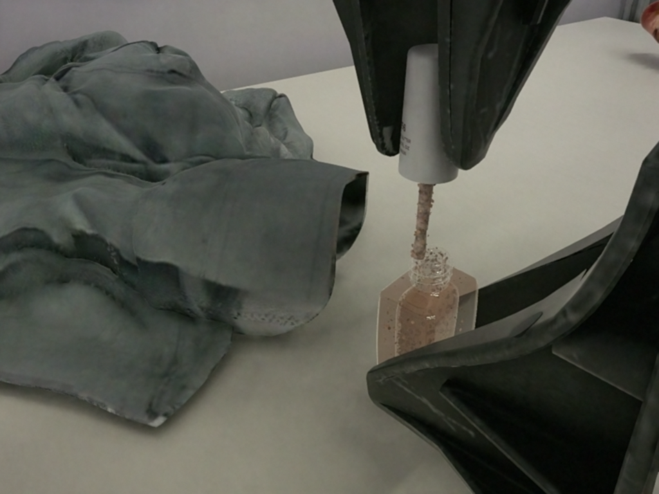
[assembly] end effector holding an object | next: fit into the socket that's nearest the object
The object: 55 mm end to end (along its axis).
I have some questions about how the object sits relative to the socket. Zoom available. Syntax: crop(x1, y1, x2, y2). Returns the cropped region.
crop(350, 150, 520, 320)
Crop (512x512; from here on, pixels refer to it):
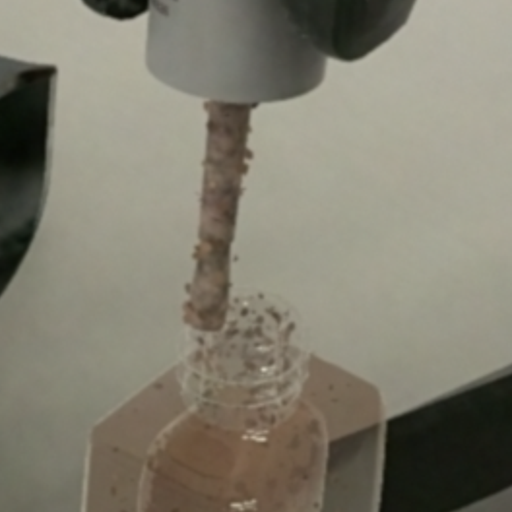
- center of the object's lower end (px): [203, 328]
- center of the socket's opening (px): [246, 316]
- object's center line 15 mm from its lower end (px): [219, 177]
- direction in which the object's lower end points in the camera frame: [-0.02, 0.86, 0.51]
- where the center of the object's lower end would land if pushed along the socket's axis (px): [202, 337]

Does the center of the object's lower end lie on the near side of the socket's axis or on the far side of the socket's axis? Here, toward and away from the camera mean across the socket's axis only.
near side

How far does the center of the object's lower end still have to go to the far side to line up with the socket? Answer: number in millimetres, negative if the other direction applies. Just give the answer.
+4.0

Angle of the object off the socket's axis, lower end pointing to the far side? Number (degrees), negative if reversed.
-3

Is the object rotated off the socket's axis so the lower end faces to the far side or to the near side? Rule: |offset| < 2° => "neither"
near side

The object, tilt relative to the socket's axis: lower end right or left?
left

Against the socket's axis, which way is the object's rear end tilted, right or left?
right
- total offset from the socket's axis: 5.5 mm
